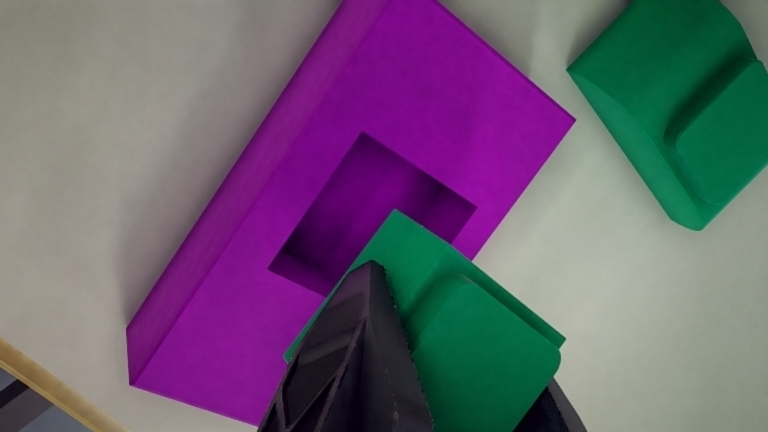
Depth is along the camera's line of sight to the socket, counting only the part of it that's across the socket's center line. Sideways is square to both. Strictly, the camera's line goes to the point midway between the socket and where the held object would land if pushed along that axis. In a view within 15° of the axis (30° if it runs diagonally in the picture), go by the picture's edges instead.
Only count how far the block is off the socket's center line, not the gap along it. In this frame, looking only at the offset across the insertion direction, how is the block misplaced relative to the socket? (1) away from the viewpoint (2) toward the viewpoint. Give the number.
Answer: 1

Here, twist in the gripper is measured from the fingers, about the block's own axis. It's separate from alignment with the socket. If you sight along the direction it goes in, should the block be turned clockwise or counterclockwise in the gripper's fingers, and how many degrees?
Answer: Counterclockwise, 6 degrees

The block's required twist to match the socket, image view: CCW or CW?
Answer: CCW

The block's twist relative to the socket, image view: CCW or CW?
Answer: CW

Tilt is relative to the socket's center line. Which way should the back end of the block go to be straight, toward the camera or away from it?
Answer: Away from the camera, by 4°.

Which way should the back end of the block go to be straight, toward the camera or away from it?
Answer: Away from the camera, by 4°.

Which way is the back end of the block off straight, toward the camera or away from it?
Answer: Toward the camera, by 4°.

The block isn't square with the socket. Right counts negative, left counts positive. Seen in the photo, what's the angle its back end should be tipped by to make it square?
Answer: 6°

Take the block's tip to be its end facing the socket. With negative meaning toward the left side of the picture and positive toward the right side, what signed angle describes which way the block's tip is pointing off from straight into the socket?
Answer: -6°

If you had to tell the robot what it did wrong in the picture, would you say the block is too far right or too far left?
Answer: I'd say it's too far left.

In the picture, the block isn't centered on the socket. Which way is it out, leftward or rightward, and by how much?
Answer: Leftward, 6.2 mm

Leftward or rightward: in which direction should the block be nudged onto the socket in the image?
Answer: Rightward
